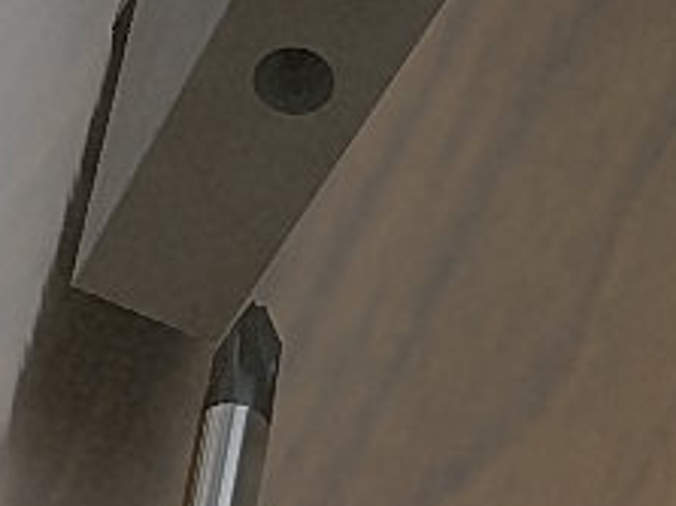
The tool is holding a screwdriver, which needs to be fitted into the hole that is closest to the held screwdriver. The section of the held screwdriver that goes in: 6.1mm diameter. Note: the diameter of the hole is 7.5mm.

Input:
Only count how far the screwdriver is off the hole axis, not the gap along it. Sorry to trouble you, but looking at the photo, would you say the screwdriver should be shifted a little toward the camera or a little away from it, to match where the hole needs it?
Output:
toward
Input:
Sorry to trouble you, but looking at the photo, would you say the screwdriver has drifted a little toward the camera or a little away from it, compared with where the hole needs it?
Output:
away
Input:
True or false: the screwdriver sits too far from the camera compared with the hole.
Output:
True
